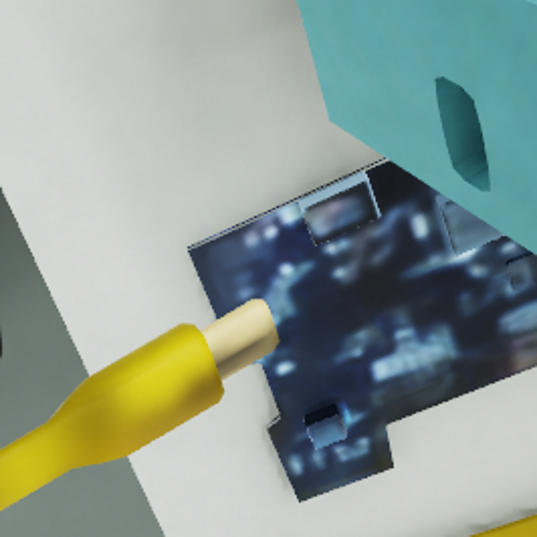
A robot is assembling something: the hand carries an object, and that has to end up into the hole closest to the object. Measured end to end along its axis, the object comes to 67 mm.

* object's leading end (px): (270, 320)
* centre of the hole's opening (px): (462, 135)
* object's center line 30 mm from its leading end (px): (7, 476)
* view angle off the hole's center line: 67°
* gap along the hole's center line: 23 mm
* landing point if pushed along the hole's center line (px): (472, 195)
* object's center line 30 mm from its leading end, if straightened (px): (11, 481)
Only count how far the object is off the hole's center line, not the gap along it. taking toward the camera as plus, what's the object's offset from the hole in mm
-5 mm
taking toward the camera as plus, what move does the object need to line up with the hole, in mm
+5 mm
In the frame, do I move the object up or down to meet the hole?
up
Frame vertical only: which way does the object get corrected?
Toward the top
